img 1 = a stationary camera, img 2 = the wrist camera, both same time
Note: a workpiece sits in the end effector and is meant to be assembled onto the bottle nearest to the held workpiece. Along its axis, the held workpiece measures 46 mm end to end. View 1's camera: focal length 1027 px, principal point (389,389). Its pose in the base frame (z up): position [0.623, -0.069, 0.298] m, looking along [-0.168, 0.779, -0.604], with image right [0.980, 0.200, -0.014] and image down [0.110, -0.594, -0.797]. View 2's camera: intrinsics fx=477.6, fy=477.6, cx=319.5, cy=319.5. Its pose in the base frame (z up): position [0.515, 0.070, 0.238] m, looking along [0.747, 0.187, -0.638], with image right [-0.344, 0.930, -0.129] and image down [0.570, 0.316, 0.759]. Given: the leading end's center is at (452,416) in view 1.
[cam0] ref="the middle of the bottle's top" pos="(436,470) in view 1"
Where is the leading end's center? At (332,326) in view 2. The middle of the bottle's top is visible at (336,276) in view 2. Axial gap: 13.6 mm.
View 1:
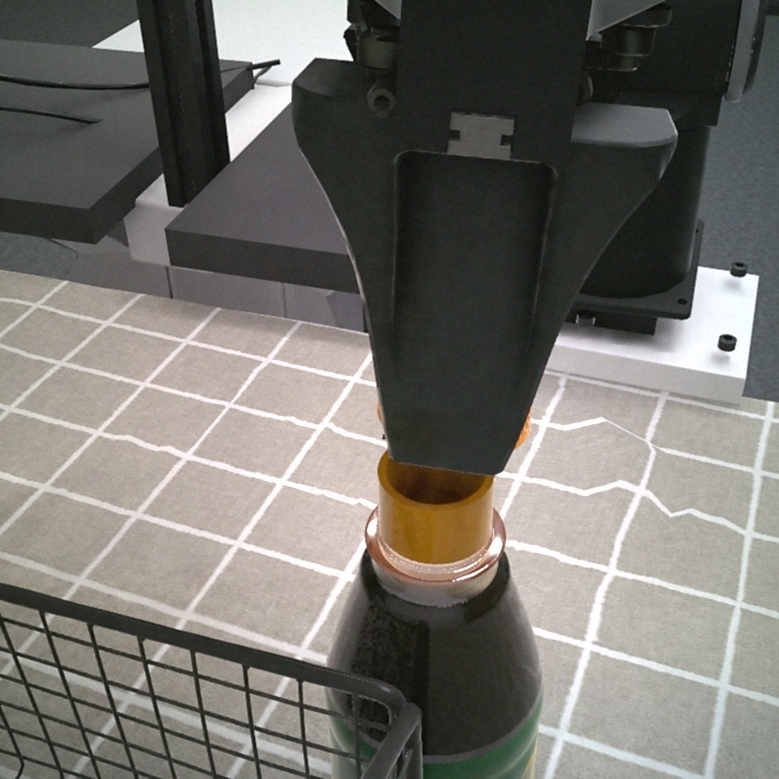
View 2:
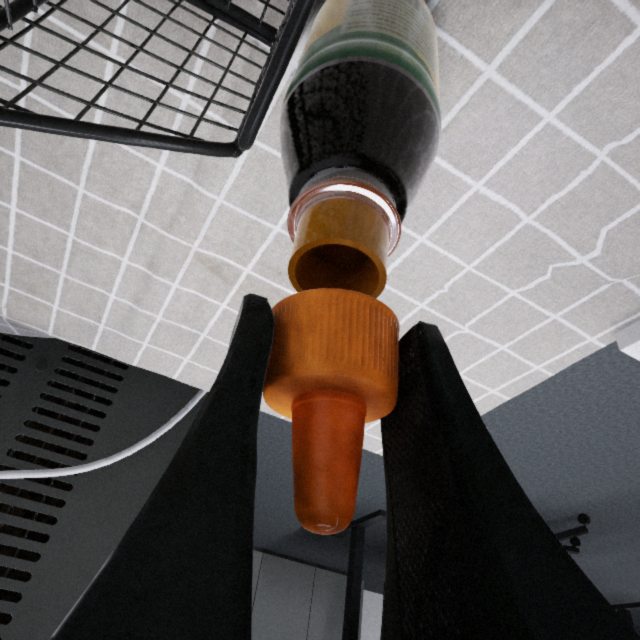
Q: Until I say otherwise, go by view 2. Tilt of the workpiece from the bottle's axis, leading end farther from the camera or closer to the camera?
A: Closer
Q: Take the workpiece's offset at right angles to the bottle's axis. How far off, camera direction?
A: 3.4 mm too far from the camera.
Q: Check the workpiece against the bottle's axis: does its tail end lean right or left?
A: Right
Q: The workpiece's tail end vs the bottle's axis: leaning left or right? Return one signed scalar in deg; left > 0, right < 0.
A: -4
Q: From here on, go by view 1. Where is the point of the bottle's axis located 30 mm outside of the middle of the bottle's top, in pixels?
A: (438,355)
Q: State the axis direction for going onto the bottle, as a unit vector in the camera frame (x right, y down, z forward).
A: [0.01, 0.80, 0.60]
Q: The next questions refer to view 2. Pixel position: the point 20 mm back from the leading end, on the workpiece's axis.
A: (328,404)
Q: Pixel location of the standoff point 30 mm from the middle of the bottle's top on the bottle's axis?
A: (321,375)
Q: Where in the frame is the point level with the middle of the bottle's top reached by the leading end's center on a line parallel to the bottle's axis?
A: (338,286)
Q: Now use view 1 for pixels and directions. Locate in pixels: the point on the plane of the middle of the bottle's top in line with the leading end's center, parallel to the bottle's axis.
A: (451,466)
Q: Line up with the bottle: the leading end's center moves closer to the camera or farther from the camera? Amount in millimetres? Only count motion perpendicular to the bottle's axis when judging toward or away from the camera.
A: 1.3 mm closer
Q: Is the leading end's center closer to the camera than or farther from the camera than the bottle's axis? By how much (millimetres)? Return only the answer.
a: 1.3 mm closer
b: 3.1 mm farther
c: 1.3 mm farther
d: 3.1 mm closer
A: c
